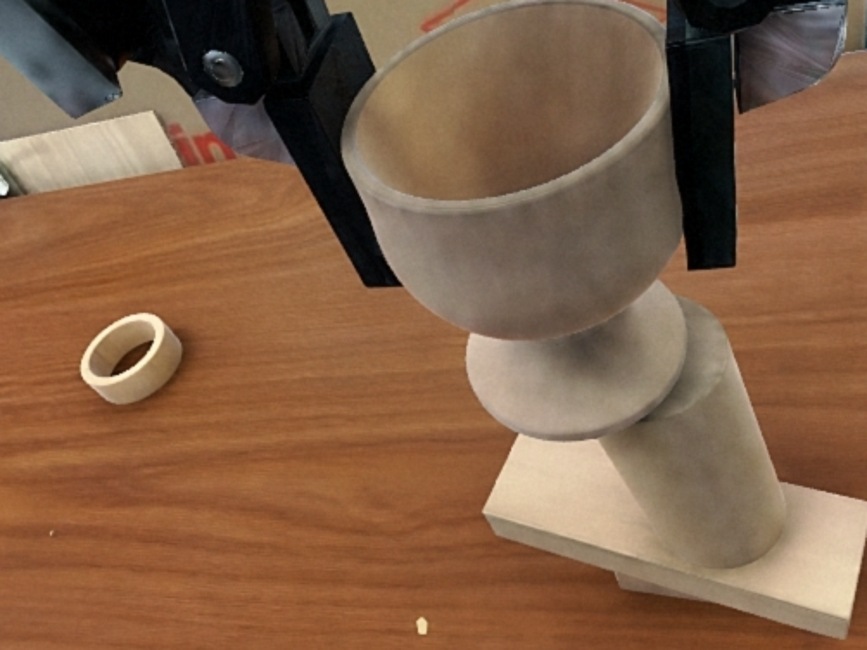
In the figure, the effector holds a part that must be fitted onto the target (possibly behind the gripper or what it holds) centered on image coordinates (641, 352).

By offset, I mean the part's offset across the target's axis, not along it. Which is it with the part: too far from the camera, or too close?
Too far from the camera, 2.7 mm.
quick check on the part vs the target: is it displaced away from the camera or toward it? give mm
away from the camera, 2.7 mm
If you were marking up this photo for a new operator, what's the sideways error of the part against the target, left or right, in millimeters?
Left, 11.9 mm
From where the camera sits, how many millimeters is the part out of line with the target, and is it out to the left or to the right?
11.9 mm, to the left
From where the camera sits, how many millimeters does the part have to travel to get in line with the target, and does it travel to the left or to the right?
11.9 mm, to the right
